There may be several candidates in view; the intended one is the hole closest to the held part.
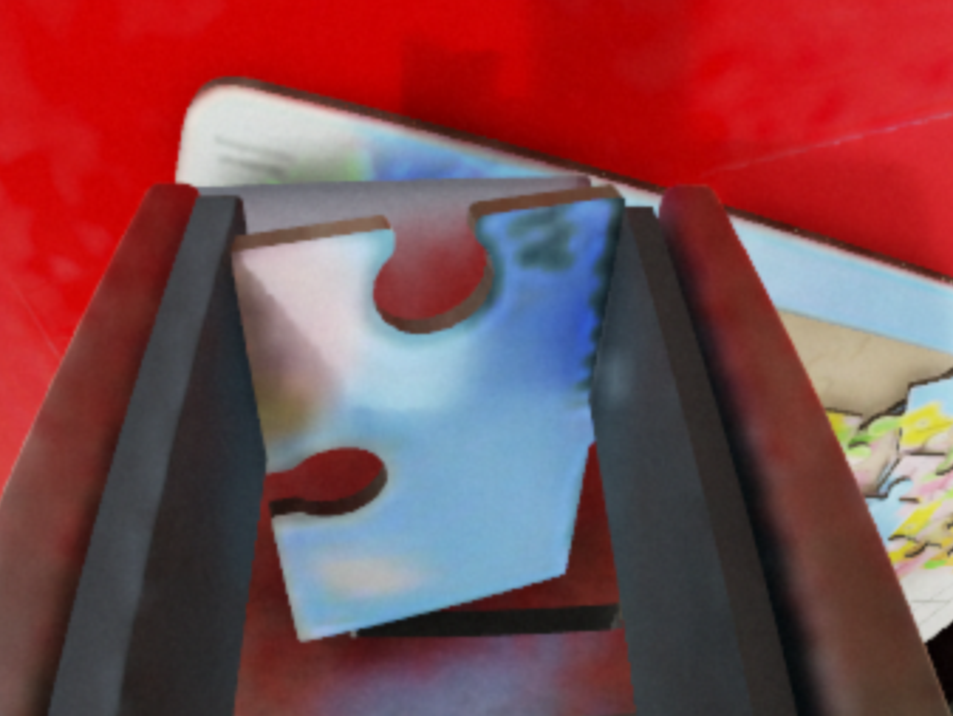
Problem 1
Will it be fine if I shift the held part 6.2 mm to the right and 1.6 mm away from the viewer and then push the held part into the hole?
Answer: Not yet. Tilt the held part's back end 3 degrees to the left and 4 degrees toward the viewer, pivoting on its leading end. Roll it 16 degrees clockwise, as seen from its back end. Then make that move, and guide it straight in.

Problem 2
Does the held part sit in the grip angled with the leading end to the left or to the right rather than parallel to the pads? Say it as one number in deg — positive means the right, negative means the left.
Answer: -1
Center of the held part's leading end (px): (430, 607)
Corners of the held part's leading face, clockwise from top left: (295, 628), (553, 570), (558, 582), (299, 642)
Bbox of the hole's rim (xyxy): [349, 603, 621, 637]
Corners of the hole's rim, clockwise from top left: (351, 611), (618, 603), (621, 629), (349, 637)
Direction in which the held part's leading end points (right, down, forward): [-0.02, 0.80, 0.60]
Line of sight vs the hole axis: 26 degrees
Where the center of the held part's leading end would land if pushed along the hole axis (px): (432, 636)
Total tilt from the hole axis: 5 degrees
